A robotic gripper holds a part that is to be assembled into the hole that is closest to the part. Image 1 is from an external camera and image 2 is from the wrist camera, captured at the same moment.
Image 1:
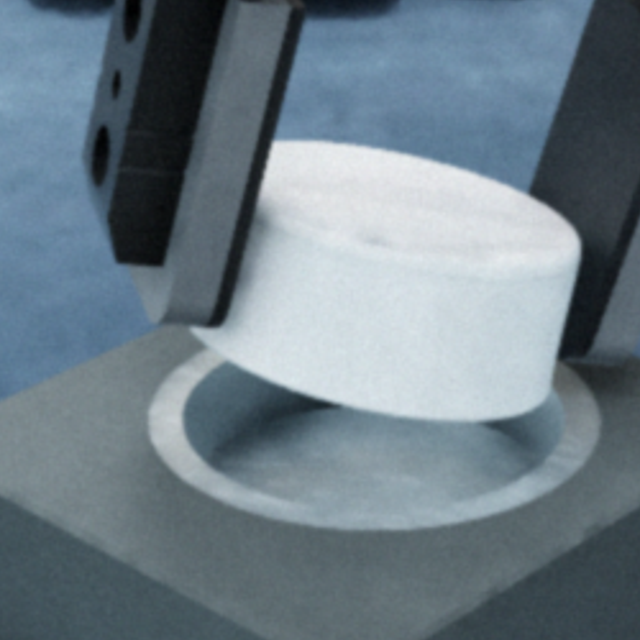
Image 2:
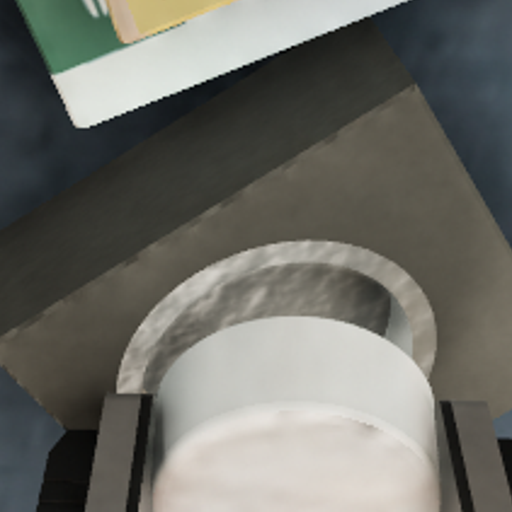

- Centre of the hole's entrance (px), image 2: (279, 374)
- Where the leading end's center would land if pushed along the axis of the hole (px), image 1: (364, 405)
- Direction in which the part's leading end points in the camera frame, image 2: [0.03, -0.62, 0.78]
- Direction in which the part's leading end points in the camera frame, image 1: [-0.18, 0.92, 0.35]
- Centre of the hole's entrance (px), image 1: (371, 413)
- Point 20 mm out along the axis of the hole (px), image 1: (371, 246)
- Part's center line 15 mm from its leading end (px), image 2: (294, 497)
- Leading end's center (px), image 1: (364, 346)
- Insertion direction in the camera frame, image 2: [-0.22, -0.56, 0.80]
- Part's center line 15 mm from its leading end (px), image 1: (395, 216)
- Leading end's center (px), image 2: (293, 416)
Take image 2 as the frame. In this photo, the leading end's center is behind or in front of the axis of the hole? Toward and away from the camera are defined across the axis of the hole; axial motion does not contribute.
Behind
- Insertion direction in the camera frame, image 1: [0.05, 0.89, 0.46]
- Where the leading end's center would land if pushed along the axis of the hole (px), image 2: (280, 382)
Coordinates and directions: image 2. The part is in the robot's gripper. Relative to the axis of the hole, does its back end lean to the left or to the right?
Left
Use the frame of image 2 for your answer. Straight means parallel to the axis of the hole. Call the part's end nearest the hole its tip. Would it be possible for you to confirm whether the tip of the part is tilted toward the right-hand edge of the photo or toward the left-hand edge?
It is tilted toward the right-hand edge.
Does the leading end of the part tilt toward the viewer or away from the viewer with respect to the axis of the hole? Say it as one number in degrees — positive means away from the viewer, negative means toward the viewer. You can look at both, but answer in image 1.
-8
